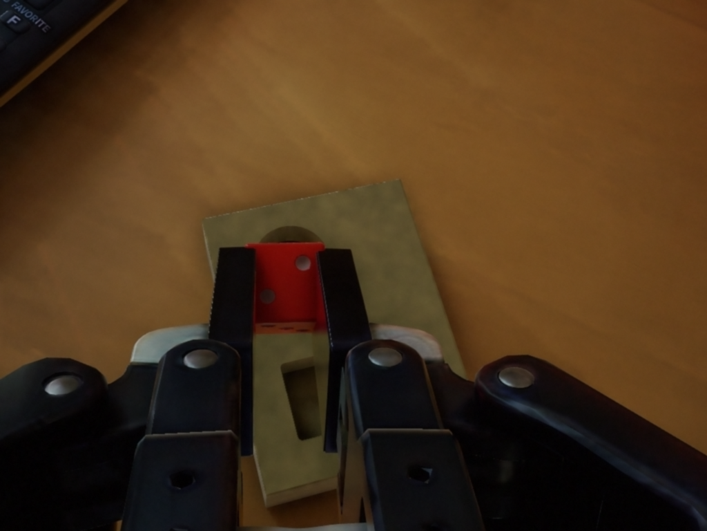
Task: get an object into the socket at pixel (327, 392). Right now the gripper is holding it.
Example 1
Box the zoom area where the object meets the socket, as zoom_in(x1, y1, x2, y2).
zoom_in(150, 240, 430, 520)
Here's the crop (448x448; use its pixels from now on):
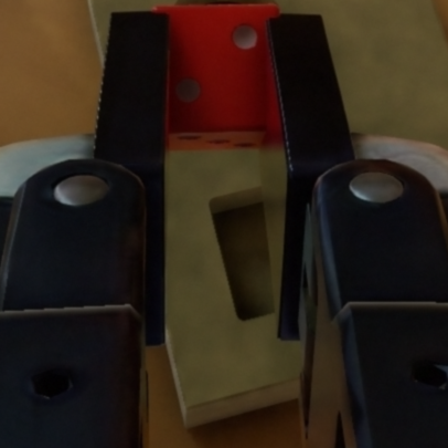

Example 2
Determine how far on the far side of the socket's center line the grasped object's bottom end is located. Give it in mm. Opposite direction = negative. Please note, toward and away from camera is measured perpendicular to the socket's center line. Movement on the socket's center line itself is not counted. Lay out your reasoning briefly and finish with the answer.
Bottom at (215, 91), socket at (284, 244)
Gap along the axis ≈ 31.9 mm
Pushed straight in, it lands at (210, 165)
Its miss has a component of 66.2 px further from the camera
Scale that way ≈ 6.44 px/mm
Offset = 66.2 / 6.44 = 10.3 mm
Final answer: 10.3

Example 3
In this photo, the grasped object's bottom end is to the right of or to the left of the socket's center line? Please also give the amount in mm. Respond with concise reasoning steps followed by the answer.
Bottom at (215, 91), socket at (284, 244)
Gap along the axis ≈ 31.9 mm
Pushed straight in, it lands at (210, 165)
Its miss has a component of 85.6 px to the left
Scale that way ≈ 6.63 px/mm
Offset = 85.6 / 6.63 = 12.9 mm
Final answer: left, 12.9 mm

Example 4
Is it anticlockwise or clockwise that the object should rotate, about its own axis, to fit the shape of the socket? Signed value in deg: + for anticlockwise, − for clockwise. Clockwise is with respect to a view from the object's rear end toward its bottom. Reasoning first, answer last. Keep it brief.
Across its bottom, its midline runs from (155, 92) to (275, 90)
Matched to the socket, that would run from (157, 105) to (273, 77)
So it's rolled about 13° clockwise
Final answer: 13

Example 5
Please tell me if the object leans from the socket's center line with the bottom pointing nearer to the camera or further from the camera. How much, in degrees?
further, 10 degrees
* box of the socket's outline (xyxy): [207, 169, 362, 322]
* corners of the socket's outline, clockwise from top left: (207, 199), (328, 169), (362, 289), (238, 322)
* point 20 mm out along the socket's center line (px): (294, 207)
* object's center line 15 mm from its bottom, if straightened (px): (218, 47)
